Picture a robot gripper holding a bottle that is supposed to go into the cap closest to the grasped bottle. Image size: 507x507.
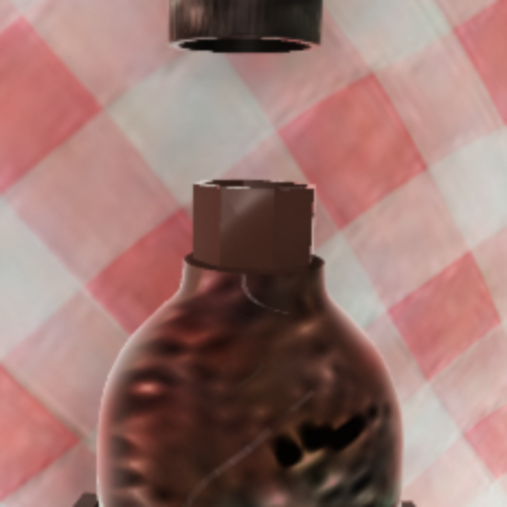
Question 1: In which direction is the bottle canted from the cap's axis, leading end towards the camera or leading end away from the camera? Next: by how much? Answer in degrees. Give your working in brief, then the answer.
If it were straight, the bottle would be seen about 96° from end-on
It's seen about 94° from end-on
Its rear end leans 96 - 94 = 2° towards the camera, so its leading end points away from the camera
Answer: Away, 2°
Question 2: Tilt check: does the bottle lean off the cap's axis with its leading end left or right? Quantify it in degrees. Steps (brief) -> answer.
Leading end at (256, 183)
50 mm back along its center line: (250, 429)
If it were straight, that would be at (252, 425)
The difference has a component of 2.3 px left
At about 4.78 px/mm, that's 2.3 / 4.78 = 0.5 mm
Its rear end leans asin(0.5 / 50) = 1° that way, so its leading end points right
Answer: Right, 1°
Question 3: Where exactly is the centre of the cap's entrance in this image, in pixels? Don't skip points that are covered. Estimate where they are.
(244, 45)
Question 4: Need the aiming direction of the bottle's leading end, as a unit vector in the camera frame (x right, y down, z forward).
[0.03, -0.94, -0.34]
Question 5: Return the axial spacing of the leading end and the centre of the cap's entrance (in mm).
26.1 mm
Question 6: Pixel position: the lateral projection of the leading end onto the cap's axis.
(242, 180)
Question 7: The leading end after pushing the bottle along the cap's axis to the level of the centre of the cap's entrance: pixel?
(258, 43)
